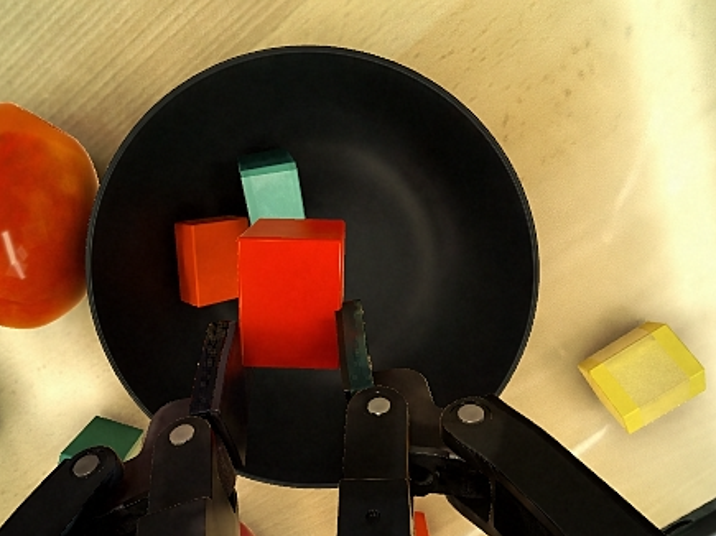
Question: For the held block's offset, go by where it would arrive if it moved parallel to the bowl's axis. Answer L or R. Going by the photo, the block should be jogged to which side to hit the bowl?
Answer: R
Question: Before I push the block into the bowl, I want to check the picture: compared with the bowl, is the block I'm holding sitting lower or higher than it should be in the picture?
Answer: higher
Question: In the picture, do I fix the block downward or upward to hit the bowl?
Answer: Fix it downward in the picture.
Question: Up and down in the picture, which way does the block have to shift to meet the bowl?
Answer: Down
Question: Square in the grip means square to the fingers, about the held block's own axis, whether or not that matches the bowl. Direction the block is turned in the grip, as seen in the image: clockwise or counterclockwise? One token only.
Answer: clockwise
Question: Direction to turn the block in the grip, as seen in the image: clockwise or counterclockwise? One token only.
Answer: counterclockwise
